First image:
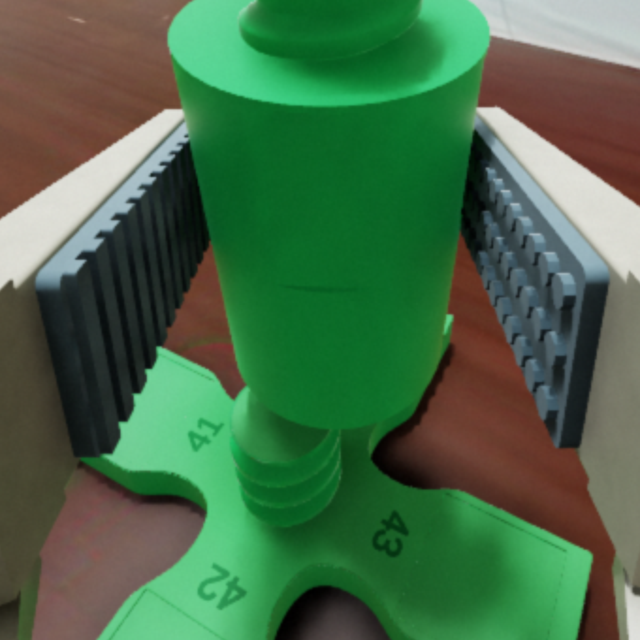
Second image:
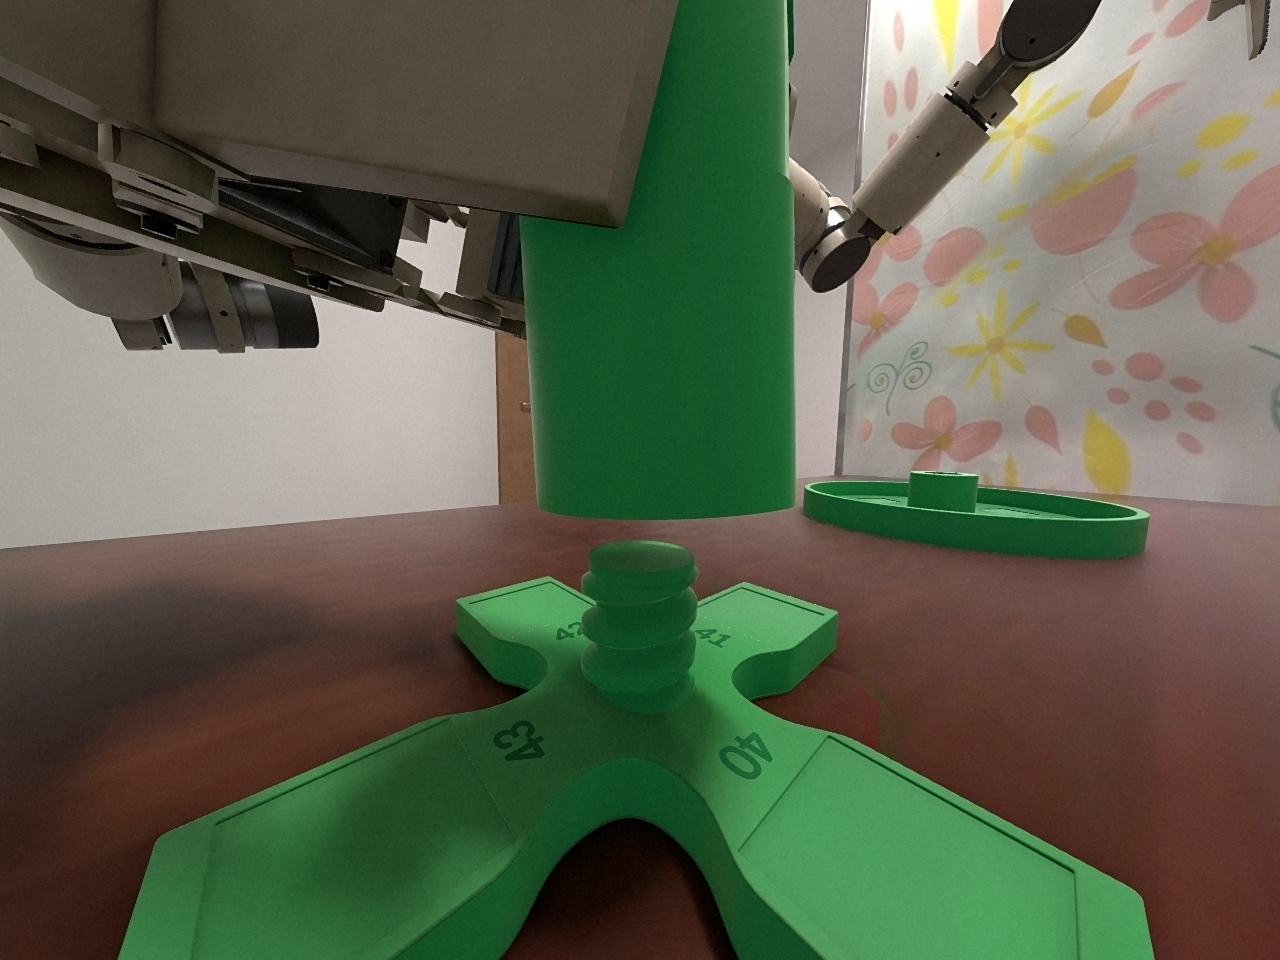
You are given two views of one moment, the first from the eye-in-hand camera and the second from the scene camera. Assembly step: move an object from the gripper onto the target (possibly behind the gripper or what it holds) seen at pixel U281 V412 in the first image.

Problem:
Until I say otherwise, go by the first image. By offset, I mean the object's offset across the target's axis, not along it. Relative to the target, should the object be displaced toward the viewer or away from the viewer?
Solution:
Toward the viewer
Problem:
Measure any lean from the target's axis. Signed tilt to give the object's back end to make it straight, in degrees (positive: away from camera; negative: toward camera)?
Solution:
+3°
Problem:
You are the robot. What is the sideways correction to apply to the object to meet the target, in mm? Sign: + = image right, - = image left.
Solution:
-12.9 mm
